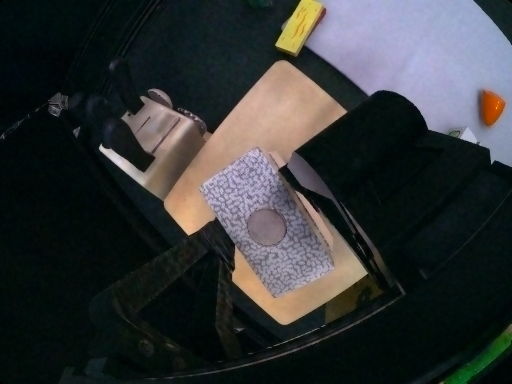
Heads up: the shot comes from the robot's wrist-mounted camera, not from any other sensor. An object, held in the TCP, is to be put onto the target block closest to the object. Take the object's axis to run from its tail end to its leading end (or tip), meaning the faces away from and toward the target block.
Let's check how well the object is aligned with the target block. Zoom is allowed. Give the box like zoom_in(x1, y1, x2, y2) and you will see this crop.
zoom_in(150, 100, 370, 320)
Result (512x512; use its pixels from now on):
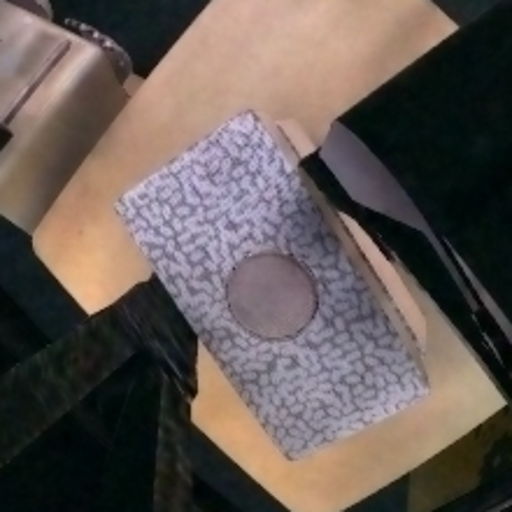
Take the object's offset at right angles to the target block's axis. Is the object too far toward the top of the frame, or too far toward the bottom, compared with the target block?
Too far toward the top
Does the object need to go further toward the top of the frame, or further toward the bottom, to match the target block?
Further toward the bottom
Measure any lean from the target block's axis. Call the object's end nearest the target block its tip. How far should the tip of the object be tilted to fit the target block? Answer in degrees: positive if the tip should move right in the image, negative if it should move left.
+6°
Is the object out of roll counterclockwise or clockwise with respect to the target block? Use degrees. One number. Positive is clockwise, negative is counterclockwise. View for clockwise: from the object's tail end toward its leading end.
1
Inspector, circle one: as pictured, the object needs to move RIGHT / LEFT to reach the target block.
Right
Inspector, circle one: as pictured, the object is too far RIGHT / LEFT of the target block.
Left
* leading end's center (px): (284, 275)
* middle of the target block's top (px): (295, 279)
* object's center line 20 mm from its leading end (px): (273, 302)
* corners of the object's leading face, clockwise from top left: (146, 192), (267, 108), (421, 354), (297, 418)
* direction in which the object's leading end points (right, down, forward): [0.19, -0.15, 0.97]
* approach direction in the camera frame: [0.29, -0.19, 0.94]
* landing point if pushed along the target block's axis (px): (289, 269)
